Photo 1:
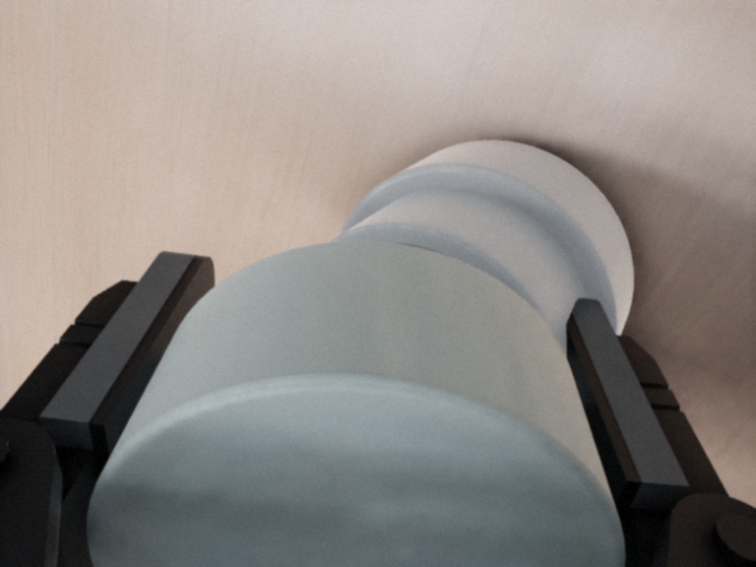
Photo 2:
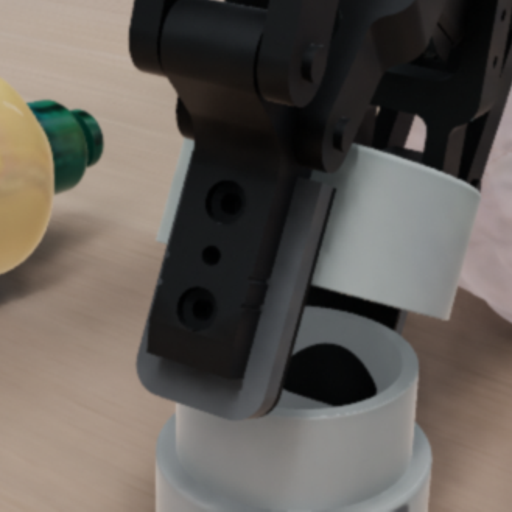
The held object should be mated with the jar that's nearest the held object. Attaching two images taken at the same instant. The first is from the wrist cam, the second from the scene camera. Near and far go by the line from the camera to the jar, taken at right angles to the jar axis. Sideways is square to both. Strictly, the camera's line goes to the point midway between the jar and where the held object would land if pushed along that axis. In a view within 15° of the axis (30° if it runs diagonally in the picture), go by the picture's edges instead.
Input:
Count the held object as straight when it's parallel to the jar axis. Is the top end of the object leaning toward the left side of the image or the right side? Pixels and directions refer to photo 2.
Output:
Right side

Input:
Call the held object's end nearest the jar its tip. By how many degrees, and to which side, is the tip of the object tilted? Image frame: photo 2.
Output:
13° to the left

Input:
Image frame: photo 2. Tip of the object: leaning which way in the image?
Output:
Left

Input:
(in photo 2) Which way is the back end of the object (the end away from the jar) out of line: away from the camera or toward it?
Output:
Away from the camera
